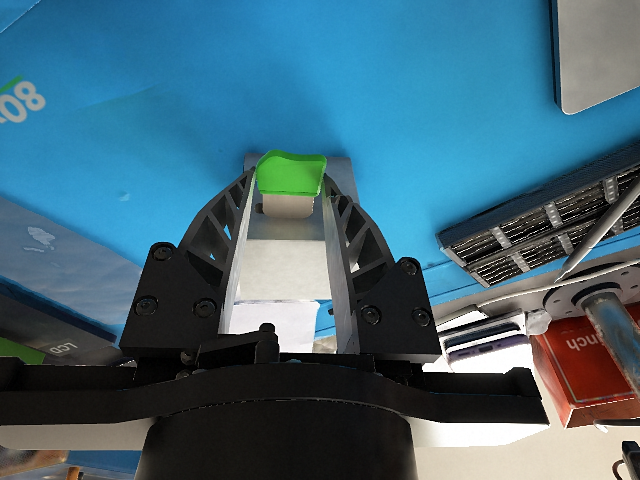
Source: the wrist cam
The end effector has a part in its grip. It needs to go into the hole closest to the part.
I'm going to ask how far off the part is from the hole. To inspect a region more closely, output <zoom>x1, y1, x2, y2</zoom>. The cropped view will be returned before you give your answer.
<zoom>190, 120, 370, 300</zoom>
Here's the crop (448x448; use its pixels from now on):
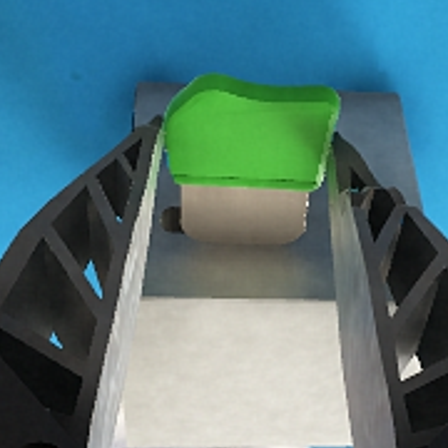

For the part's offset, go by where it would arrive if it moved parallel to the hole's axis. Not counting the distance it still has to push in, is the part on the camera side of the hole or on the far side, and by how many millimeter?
On the camera side, 7.0 mm.

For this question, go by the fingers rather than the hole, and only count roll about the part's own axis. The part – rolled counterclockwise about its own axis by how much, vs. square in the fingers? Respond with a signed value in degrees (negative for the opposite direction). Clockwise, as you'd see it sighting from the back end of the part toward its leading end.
0.4

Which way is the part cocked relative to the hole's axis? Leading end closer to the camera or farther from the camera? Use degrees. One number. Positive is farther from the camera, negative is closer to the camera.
12.5

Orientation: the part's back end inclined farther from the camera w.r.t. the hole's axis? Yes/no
No

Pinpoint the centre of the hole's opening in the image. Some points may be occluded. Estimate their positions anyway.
[233, 221]

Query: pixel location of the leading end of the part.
[241, 243]

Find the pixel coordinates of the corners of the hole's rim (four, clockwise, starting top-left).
[161, 206], [305, 210], [307, 236], [159, 232]

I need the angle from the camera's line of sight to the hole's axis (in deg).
46.4

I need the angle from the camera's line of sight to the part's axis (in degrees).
32.6

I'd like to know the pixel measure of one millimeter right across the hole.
4.7

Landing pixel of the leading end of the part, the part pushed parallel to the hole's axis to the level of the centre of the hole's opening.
[241, 244]

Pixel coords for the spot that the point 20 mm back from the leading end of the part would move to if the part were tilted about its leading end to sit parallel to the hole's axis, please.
[246, 169]

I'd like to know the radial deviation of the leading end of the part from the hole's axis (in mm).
7.2
